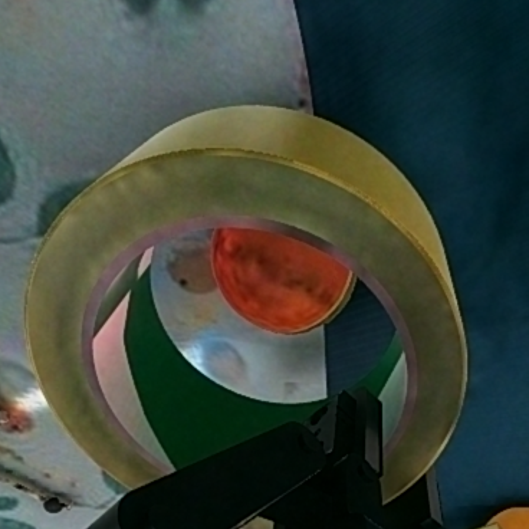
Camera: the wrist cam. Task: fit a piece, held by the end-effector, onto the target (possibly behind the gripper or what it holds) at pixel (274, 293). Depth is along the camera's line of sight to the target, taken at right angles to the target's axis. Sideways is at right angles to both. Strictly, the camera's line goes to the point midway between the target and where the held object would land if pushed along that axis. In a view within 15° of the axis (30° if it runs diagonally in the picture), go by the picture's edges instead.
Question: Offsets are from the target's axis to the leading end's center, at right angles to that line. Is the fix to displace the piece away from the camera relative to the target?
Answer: Yes
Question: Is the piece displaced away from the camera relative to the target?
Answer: No
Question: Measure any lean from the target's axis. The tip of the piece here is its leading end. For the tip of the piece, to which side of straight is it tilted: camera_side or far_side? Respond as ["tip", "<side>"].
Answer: ["tip", "far_side"]
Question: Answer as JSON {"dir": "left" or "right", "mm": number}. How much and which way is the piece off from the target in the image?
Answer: {"dir": "right", "mm": 1.6}
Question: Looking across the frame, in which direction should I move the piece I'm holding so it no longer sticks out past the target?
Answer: To the left.
